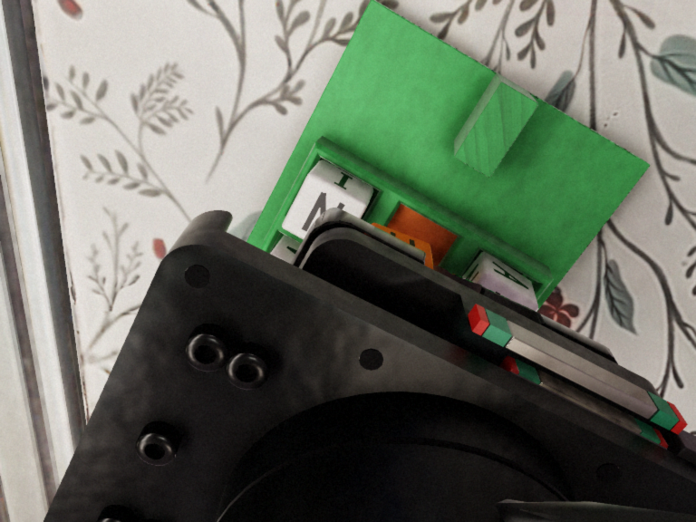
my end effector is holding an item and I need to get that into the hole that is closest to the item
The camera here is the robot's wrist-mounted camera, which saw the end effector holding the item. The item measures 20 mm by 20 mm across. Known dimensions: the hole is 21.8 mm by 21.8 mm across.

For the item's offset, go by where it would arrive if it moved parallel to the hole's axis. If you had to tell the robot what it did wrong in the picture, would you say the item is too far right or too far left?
I'd say it's too far left.
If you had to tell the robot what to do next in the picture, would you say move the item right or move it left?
I'd say move it right.
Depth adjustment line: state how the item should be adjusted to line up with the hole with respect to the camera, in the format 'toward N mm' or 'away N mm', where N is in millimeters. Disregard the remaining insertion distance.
toward 1.7 mm
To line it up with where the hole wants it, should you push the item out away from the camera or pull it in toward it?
Pull in
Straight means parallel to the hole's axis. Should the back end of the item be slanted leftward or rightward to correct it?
It should be slanted leftward.
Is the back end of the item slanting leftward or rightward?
It slants rightward.
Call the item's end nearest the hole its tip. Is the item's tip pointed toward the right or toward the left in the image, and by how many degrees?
Toward the left, 6°
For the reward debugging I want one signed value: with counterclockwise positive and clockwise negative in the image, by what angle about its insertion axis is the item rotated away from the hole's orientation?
7°
